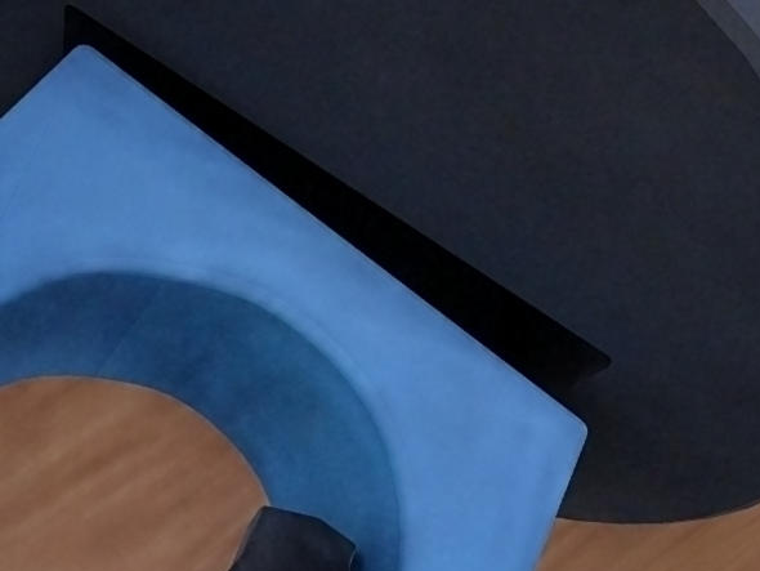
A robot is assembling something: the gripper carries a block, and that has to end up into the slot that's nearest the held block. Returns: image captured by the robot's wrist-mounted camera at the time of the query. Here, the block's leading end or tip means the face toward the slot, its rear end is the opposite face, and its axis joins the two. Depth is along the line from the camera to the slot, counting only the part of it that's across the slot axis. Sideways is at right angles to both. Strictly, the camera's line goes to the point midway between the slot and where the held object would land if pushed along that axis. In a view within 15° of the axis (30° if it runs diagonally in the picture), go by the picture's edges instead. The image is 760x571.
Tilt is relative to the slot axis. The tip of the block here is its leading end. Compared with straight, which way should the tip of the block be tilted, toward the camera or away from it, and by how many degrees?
Toward the camera, 8°

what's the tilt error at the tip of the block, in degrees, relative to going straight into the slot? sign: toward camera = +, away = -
-8°

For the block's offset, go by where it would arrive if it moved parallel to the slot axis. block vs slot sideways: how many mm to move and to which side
1.7 mm, left

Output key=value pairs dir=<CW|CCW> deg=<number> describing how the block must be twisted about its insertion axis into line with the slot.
dir=CCW deg=6

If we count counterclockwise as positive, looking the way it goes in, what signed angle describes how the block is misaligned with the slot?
-6°

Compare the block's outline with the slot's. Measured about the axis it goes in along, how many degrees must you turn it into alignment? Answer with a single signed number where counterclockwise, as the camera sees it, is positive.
+6 degrees
